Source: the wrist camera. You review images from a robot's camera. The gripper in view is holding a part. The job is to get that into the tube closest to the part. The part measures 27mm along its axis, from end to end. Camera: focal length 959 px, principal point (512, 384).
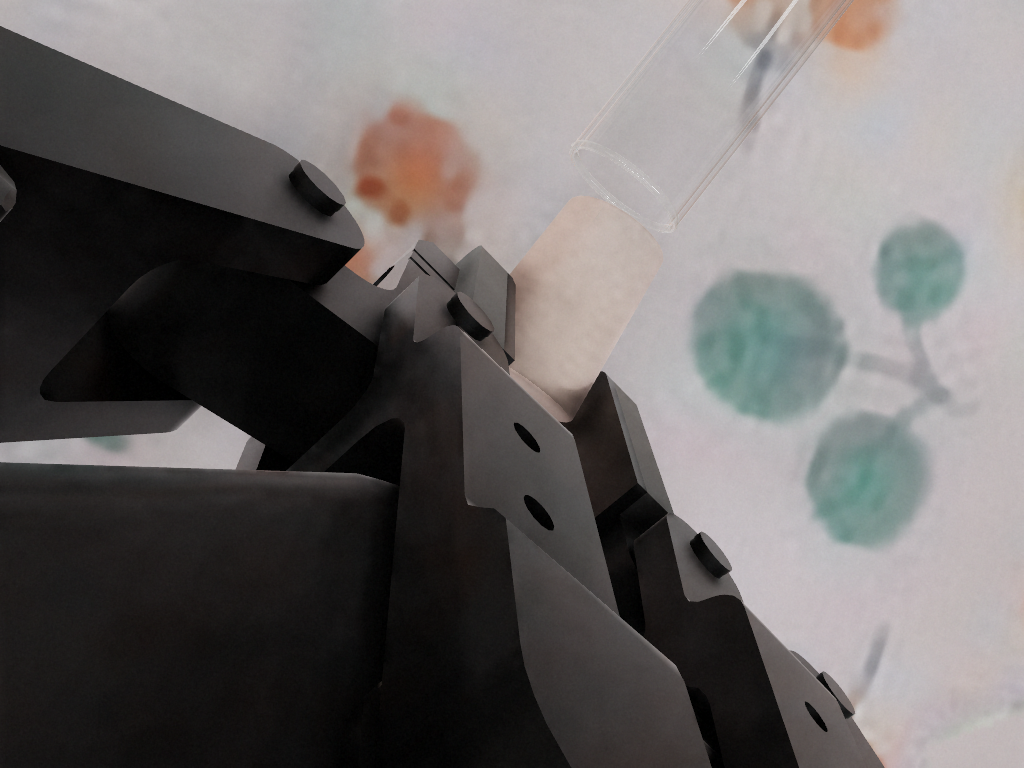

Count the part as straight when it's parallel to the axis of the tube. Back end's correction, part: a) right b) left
b
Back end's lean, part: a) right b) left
a
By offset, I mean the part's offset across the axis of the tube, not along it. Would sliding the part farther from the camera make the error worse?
No
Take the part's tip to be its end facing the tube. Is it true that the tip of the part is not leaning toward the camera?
Yes
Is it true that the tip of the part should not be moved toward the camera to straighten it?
No
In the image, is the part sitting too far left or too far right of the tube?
Right
